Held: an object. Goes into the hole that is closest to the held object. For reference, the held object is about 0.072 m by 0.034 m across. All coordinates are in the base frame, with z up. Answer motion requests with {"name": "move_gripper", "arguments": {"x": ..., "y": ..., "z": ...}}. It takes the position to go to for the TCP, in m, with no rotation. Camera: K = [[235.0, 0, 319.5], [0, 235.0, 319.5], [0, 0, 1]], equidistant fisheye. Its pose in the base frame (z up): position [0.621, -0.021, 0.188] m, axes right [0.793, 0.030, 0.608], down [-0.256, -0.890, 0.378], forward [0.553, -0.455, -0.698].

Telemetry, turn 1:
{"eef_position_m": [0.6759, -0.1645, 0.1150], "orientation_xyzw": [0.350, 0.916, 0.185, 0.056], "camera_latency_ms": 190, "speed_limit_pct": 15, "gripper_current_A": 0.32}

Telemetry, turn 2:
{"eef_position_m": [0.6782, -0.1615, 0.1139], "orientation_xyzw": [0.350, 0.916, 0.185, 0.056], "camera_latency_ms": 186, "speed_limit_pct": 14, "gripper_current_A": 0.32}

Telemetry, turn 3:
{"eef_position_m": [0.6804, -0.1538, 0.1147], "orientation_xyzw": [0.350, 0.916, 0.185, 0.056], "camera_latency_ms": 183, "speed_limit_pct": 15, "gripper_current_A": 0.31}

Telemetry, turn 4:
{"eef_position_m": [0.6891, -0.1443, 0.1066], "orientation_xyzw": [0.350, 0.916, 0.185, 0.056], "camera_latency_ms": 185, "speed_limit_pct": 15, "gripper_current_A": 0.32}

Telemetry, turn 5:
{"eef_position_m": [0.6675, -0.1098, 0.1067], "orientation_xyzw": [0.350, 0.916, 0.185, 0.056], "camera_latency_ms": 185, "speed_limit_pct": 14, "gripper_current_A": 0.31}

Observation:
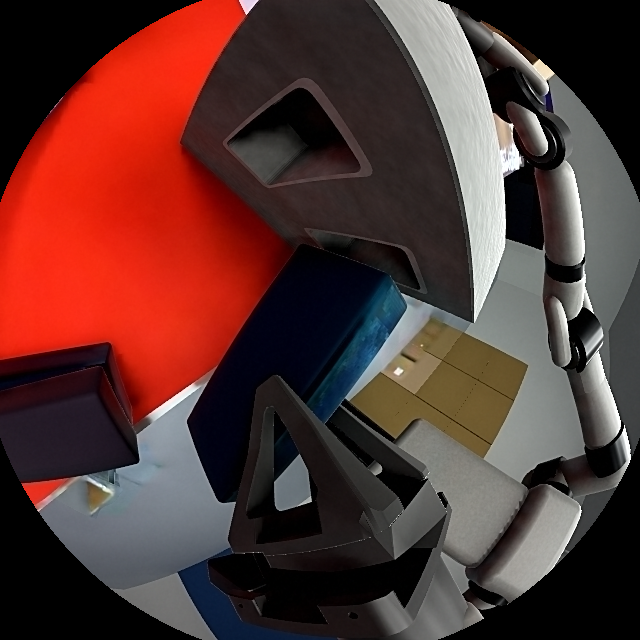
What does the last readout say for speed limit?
14%
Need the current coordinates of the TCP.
[0.6675, -0.1098, 0.1067]
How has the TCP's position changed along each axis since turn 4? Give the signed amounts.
[-0.0216, 0.0345, 0.0001]
